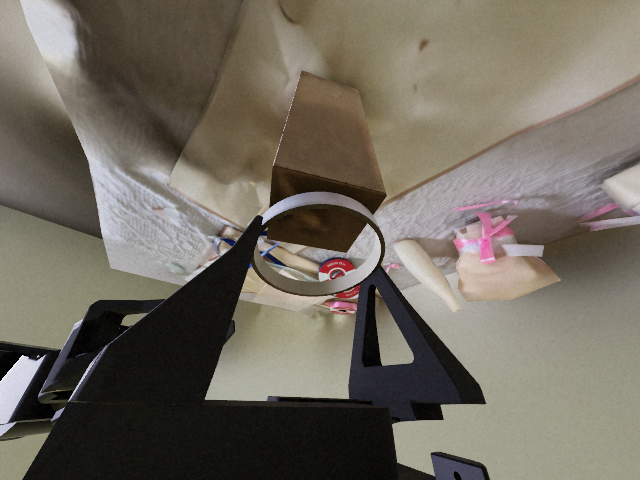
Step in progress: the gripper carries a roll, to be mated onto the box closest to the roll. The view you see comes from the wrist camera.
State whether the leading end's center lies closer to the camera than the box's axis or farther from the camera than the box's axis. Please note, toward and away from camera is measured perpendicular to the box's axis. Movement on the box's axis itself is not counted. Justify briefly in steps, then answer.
Leading end at [317, 247], box at [318, 220]
Gap along the axis ≈ 13.2 mm
Pushed straight on, it lands at [318, 231]
Its miss has a component of 11.2 px farther from the camera
Scale that way ≈ 0.98 px/mm
Offset = 11.2 / 0.98 = 11.4 mm
Final answer: farther
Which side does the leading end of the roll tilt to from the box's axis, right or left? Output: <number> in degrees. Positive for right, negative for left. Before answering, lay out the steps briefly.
Leading end at [317, 247]
10 mm back along its center line: [318, 259]
If it were straight, that would be at [316, 260]
The difference has a component of 1.3 px right
At about 1.62 px/mm, that's 1.3 / 1.62 = 0.8 mm
Its tail end leans asin(0.8 / 10) = 5° that way, so its leading end points left
Final answer: -5
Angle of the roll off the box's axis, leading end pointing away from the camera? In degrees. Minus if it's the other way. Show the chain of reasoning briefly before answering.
Leading end at [317, 247]
10 mm back along its center line: [318, 259]
If it were straight, that would be at [316, 260]
The difference has a component of 1.6 px closer to the camera
At about 0.84 px/mm, that's 1.6 / 0.84 = 1.9 mm
Its tail end leans asin(1.9 / 10) = 11° that way, so its leading end points farther from the camera
Final answer: 11
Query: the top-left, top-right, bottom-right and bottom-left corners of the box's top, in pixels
[271, 167], [387, 195], [346, 253], [266, 239]
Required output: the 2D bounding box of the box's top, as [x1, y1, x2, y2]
[266, 167, 387, 253]
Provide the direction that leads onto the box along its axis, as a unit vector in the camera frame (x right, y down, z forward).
[0.03, -0.80, 0.60]
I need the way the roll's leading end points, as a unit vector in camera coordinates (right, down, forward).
[-0.06, -0.68, 0.73]
